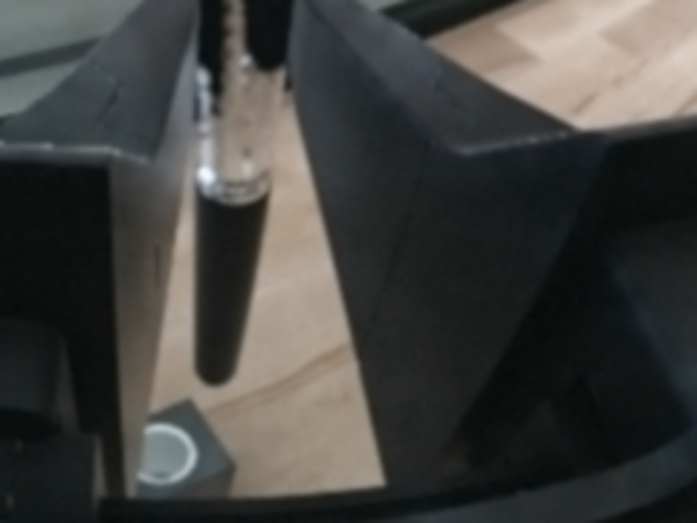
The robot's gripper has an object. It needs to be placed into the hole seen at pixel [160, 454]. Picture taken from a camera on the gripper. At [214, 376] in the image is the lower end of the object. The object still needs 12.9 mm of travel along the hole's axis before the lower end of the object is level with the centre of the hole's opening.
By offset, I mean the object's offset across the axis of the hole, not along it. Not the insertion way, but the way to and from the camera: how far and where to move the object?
17.3 mm closer to the camera
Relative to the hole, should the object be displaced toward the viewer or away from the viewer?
Toward the viewer
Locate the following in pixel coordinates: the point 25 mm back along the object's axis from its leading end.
[220, 324]
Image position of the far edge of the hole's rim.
[163, 429]
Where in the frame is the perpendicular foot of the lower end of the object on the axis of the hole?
[160, 433]
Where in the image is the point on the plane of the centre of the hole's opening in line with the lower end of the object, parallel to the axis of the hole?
[211, 399]
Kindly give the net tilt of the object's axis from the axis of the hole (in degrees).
1
